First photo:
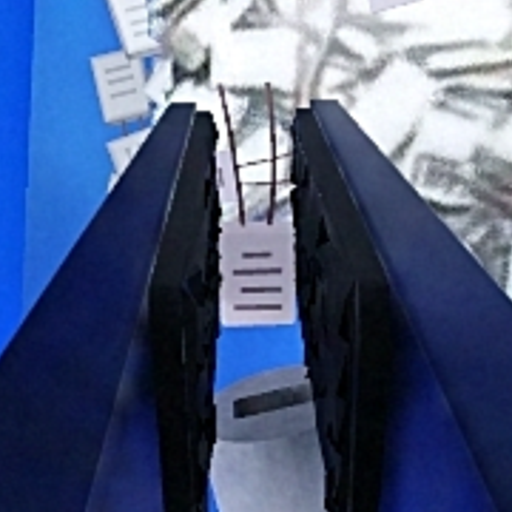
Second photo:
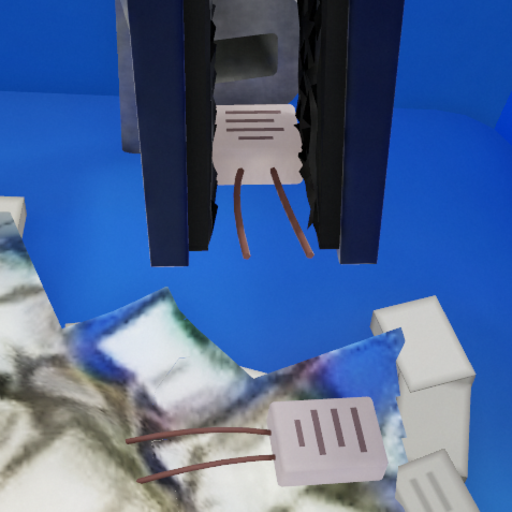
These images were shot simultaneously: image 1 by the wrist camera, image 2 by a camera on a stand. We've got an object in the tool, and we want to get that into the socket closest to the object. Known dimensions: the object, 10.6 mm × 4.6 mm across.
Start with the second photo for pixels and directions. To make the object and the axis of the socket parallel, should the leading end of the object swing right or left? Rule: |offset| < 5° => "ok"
Left
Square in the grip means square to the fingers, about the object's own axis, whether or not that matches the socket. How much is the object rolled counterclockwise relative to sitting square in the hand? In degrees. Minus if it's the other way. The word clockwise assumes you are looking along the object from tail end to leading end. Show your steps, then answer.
Across its leading end, its midline runs from (210, 120) to (294, 119)
Square in the fingers, that would run from (210, 120) to (294, 119)
So it's rolled about 0°
=> 0
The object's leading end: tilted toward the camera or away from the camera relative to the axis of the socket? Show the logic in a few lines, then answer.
If it were straight, the object would be seen about 38° from end-on
It's seen about 22° from end-on
Its tail end leans 38 - 22 = 16° toward the camera, so its leading end points away from the camera
=> Away
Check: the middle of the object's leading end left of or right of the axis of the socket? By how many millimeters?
Left, 0.7 mm
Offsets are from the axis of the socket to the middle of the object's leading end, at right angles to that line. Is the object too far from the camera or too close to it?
Too far from the camera, by 1.5 mm.
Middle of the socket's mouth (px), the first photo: (276, 399)
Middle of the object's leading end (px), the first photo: (257, 318)
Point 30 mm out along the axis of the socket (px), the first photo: (227, 199)
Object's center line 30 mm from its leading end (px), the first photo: (254, 116)
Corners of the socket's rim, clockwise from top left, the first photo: (233, 399), (316, 380), (322, 399), (233, 420)
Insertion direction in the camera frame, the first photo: [0.23, 0.97, 0.13]
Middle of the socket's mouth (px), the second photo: (231, 60)
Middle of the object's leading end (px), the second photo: (252, 120)
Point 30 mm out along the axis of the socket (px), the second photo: (292, 199)
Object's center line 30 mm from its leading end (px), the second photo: (263, 232)
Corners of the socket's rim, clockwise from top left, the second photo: (183, 44), (278, 32), (277, 75), (185, 87)
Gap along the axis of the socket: 11.9 mm
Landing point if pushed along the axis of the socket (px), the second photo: (230, 70)
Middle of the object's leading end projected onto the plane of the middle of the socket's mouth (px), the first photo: (276, 394)
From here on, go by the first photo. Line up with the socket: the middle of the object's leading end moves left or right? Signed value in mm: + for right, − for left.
-0.2
